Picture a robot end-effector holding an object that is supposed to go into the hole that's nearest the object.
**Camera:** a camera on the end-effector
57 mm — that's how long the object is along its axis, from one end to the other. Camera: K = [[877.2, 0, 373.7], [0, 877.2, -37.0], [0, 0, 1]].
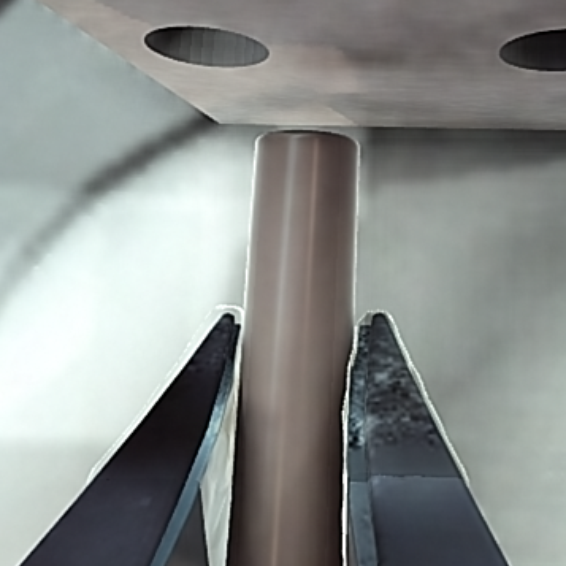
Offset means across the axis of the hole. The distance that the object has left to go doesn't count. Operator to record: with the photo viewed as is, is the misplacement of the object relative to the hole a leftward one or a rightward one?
Rightward
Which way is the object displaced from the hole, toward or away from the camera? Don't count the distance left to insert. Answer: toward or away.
away
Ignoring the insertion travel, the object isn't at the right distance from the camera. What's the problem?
It's too far from the camera.
